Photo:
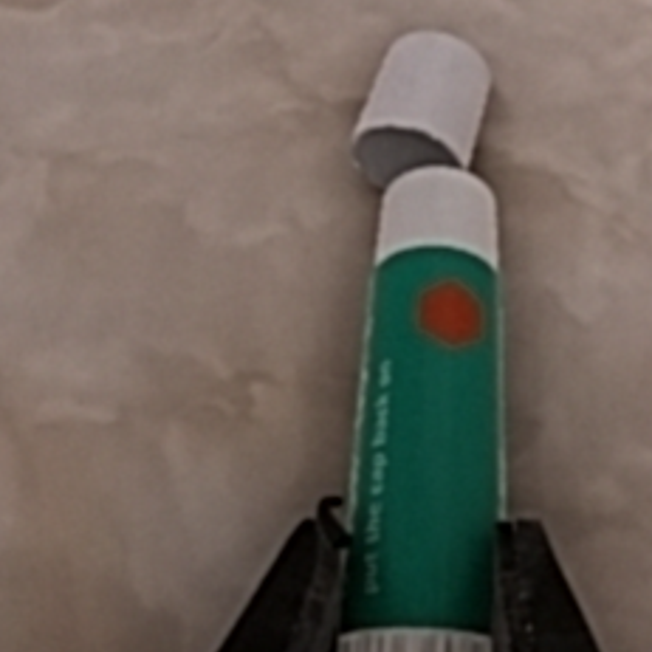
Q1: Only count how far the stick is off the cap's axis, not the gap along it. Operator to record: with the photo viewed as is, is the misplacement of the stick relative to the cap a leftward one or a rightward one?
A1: Rightward

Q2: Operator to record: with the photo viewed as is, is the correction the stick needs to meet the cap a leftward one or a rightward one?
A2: Leftward

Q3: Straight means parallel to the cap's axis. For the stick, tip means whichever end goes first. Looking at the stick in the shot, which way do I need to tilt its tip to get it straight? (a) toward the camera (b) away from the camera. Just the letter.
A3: a

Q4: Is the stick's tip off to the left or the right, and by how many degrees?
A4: The left, 10°

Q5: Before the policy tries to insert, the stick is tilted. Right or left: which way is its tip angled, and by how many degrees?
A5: Left, 10 degrees
